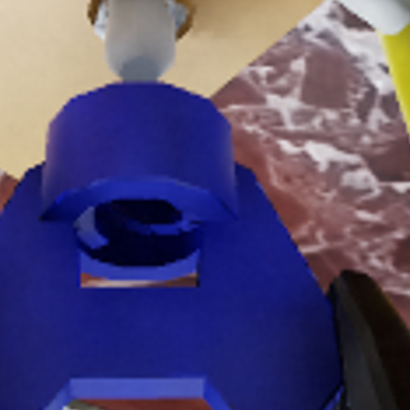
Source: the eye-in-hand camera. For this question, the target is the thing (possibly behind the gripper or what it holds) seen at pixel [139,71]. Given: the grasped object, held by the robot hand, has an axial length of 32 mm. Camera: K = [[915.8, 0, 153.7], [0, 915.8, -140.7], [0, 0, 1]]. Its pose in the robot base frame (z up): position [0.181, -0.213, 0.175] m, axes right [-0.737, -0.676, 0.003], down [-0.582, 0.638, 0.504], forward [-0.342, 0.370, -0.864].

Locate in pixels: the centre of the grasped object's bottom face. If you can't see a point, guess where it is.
x=139, y=135

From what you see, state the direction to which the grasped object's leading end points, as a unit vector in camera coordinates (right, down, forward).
[-0.01, -0.63, 0.78]

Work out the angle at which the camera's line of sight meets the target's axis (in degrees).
43 degrees

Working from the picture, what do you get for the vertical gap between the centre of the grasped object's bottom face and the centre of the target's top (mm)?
8.6 mm

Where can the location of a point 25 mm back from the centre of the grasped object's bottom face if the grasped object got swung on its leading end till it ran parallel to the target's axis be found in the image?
x=136, y=339

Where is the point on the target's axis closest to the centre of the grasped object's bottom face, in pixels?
x=138, y=123

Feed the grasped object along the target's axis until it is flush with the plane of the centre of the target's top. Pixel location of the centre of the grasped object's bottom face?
x=140, y=82

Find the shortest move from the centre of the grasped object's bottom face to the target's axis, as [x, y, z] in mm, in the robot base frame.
[1.3, -1.3, 0.0]

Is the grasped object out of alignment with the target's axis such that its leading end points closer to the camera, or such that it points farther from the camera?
Closer

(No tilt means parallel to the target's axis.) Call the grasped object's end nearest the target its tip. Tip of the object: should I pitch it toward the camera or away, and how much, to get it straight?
Away, 9°

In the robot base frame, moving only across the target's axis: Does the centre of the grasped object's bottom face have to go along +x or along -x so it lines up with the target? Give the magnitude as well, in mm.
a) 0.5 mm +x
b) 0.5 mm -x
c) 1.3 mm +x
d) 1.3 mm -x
c

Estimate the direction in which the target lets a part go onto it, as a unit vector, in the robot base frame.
[0.00, 0.00, -1.00]

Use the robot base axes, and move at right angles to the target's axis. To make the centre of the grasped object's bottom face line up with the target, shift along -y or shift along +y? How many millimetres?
-y, 1.3 mm

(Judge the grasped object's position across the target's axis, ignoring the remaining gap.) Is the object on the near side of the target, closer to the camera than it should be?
No

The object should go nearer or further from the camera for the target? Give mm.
Nearer, 1.8 mm.
